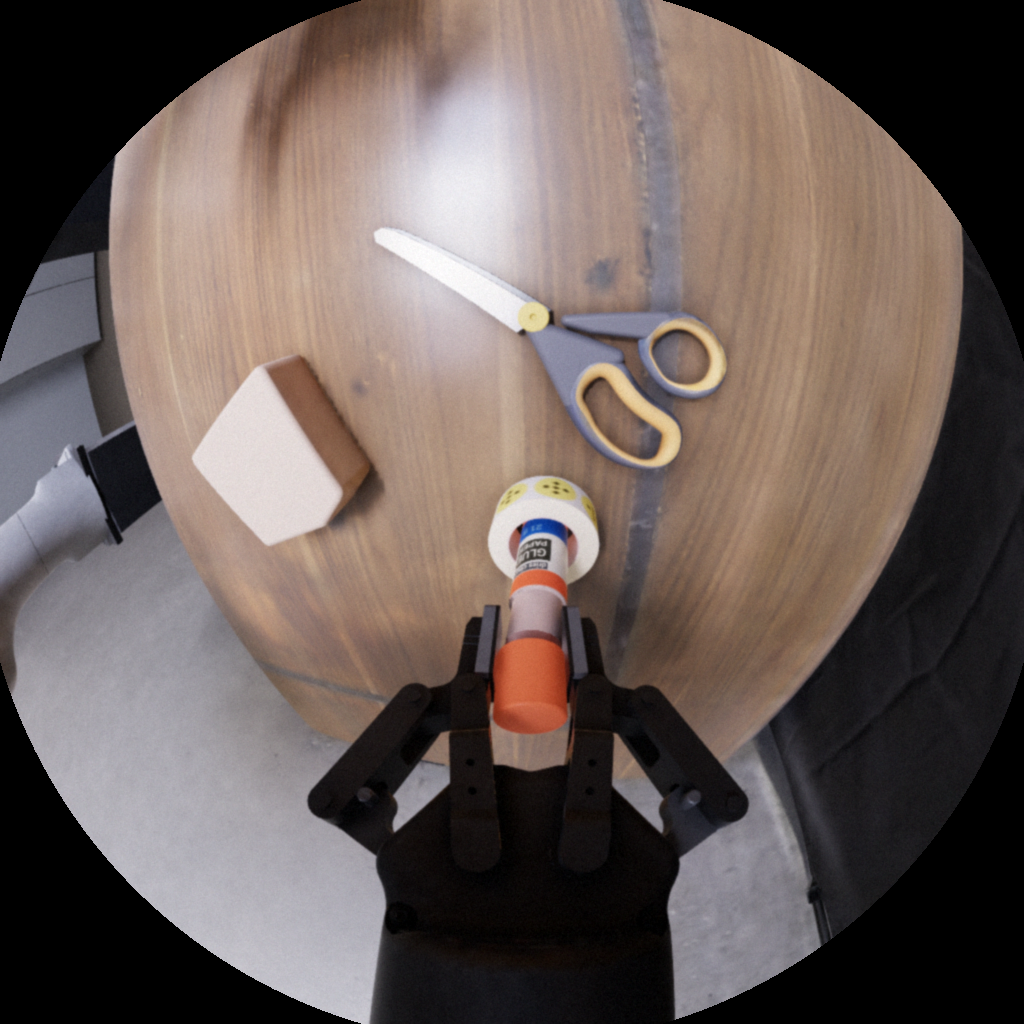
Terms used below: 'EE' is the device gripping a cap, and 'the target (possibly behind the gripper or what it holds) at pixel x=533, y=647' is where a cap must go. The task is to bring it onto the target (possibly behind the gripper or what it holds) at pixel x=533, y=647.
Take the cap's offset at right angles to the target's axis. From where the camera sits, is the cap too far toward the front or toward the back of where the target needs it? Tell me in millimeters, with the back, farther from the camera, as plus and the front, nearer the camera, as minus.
-1.6 mm

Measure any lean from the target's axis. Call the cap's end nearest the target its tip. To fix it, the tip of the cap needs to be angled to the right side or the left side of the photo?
It needs to be angled to the right side.

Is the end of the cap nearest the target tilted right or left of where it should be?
left
